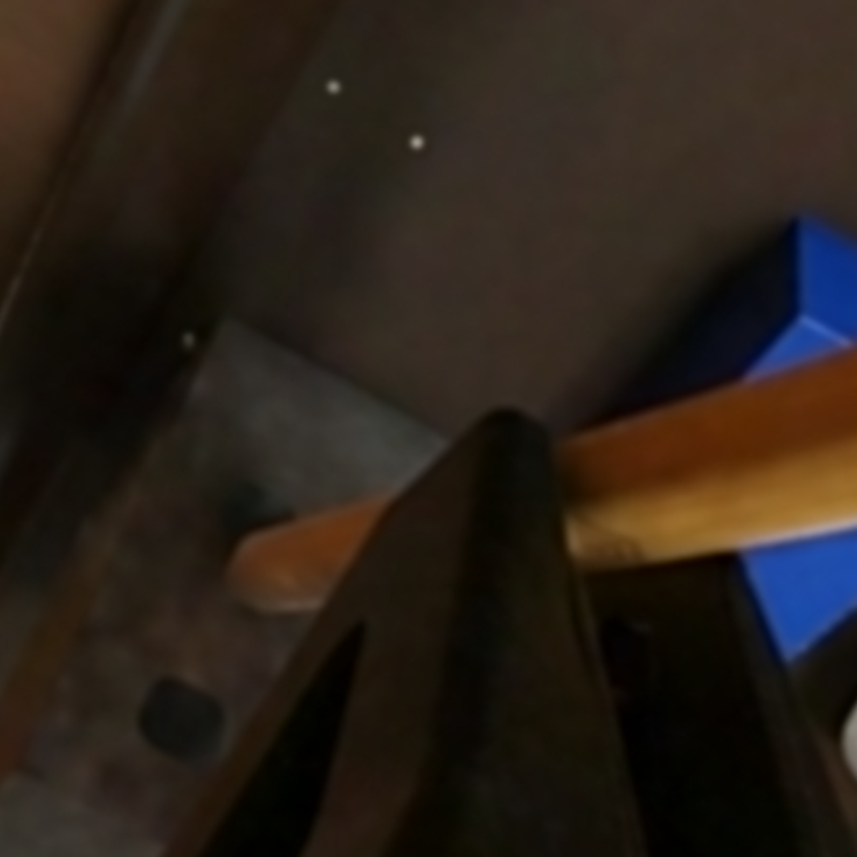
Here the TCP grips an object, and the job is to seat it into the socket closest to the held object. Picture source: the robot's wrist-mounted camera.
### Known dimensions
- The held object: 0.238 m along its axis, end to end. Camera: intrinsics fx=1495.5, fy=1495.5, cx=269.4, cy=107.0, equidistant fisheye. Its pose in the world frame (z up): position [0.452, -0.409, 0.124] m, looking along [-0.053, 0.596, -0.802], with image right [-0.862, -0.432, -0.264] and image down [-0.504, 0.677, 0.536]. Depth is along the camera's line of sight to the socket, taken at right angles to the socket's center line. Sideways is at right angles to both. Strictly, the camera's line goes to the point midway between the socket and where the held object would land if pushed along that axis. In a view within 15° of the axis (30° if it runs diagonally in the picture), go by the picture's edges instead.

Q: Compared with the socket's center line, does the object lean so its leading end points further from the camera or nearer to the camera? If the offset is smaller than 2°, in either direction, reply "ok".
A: Further
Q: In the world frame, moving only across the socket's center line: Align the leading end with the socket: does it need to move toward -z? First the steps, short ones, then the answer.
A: Move to the right ≈ -3.9 mm, along [-0.95, 0.00, 0.30]
Move further from the camera ≈ 7.0 mm, along [-0.30, 0.00, -0.95]
z: -3.9 × 0.3 + 7.0 × -0.95 = -7.8 mm
So: Yes
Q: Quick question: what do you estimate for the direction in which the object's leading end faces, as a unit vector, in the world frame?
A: [0.03, 0.89, -0.45]
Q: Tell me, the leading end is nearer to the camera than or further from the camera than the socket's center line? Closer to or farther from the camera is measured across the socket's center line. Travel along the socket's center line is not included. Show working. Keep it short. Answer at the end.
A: Leading end at [260, 573], socket at [258, 519]
Gap along the axis ≈ 2.2 mm
Pushed straight in, it lands at [251, 583]
Its miss has a component of 53.2 px nearer to the camera
Scale that way ≈ 7.65 px/mm
Offset = 53.2 / 7.65 = 7.0 mm
So: Nearer
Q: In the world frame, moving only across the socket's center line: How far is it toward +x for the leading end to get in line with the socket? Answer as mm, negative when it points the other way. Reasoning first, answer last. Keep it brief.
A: Move to the right ≈ -3.9 mm, along [-0.95, 0.00, 0.30]
Move further from the camera ≈ 7.0 mm, along [-0.30, 0.00, -0.95]
x: -3.9 × -0.95 + 7.0 × -0.3 = 1.6 mm
So: 1.6
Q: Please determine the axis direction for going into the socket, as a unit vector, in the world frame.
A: [0.00, 1.00, 0.00]
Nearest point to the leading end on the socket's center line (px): [267, 508]
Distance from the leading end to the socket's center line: 7.9 mm
